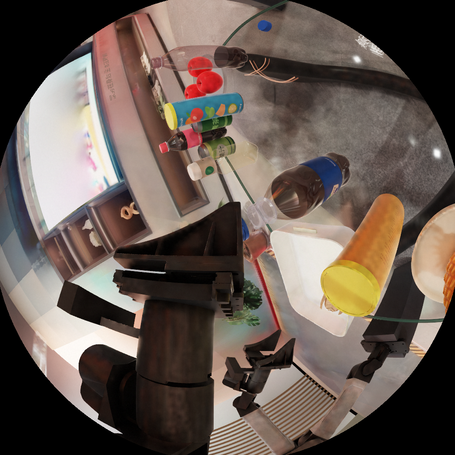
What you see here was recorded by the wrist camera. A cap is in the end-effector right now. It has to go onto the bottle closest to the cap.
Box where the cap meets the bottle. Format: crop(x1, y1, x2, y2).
crop(200, 170, 300, 270)
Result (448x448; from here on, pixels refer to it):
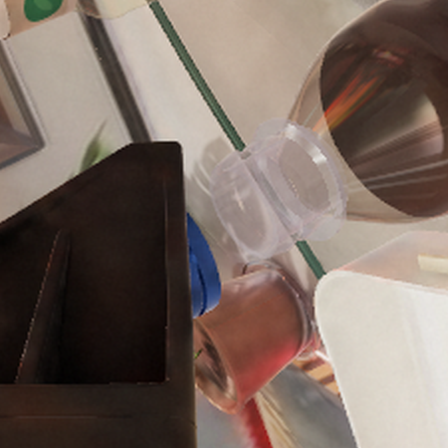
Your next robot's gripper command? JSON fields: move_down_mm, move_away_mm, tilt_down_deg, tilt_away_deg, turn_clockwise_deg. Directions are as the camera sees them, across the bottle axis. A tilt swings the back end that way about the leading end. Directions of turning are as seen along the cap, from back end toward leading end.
{"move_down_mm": 0.1, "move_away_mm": 0.2, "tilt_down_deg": 1, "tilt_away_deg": 0, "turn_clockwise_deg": 0}
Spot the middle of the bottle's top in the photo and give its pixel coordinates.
[242, 212]
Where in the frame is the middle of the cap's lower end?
[178, 249]
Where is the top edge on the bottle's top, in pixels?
[215, 165]
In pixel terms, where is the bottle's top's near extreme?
[265, 198]
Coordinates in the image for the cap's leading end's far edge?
[158, 261]
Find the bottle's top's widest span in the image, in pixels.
108 px
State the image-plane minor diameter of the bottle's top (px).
51 px
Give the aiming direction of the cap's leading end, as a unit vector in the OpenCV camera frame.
[0.83, -0.46, 0.31]
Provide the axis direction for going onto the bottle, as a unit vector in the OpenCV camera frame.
[0.83, -0.47, 0.32]
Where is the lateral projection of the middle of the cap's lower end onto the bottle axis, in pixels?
[178, 249]
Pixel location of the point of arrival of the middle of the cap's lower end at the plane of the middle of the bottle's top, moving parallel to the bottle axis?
[242, 211]
